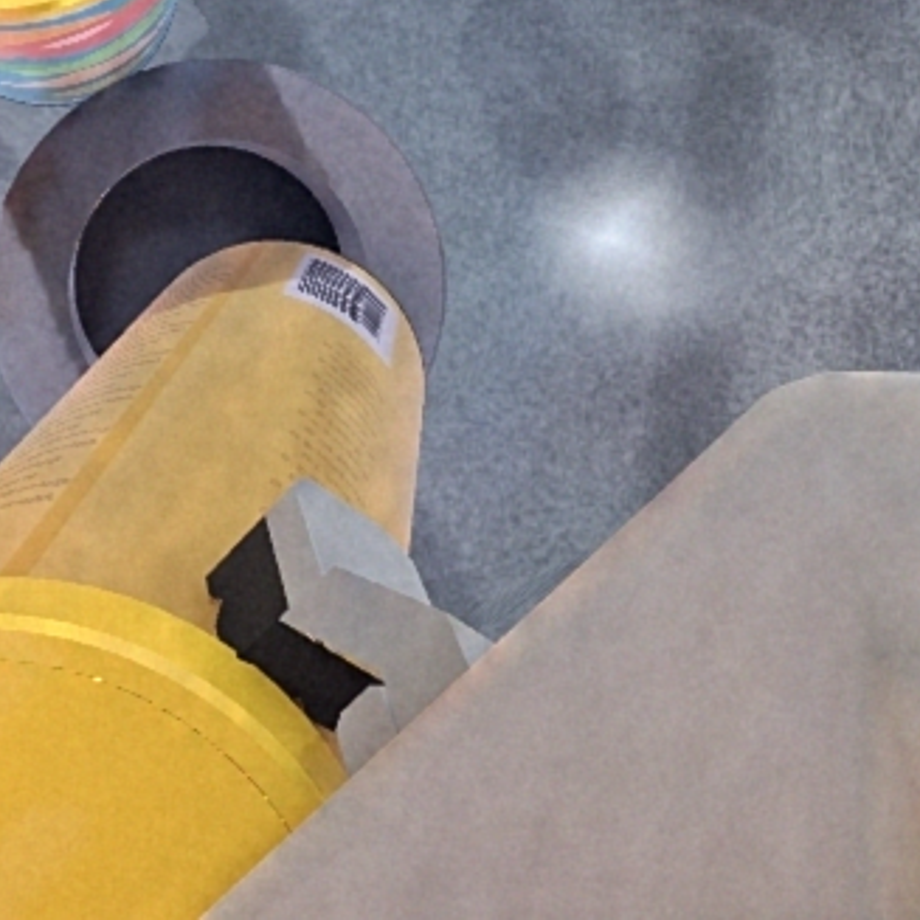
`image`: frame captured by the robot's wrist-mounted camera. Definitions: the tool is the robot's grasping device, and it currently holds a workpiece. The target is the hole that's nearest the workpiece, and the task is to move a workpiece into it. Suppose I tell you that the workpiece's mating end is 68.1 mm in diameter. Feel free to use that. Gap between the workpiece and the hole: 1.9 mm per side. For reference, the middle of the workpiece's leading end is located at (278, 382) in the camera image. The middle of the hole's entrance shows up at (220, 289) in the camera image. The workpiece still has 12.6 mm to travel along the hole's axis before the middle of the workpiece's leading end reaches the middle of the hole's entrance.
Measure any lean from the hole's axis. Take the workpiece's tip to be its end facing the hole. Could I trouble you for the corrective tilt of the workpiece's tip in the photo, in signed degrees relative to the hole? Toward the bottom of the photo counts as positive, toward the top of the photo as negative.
+9.0°
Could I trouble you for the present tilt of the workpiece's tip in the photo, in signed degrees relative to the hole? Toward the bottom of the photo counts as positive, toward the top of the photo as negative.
-9.0°
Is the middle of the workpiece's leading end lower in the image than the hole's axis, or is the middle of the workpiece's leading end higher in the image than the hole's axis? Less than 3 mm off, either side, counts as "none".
Lower
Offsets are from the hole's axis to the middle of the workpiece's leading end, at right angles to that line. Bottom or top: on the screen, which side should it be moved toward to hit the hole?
top
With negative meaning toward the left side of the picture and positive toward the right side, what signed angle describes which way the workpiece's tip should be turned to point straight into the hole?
-13.7°
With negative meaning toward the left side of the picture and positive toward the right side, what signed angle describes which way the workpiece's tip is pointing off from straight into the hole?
+13.7°
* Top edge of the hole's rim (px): (220, 138)
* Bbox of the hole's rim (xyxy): [69, 139, 368, 439]
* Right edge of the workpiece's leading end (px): (425, 389)
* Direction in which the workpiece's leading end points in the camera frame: [0.12, -0.19, 0.98]
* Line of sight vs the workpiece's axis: 17.8 degrees
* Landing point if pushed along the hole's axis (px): (272, 375)
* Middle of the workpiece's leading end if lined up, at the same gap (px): (224, 292)
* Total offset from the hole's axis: 24.2 mm
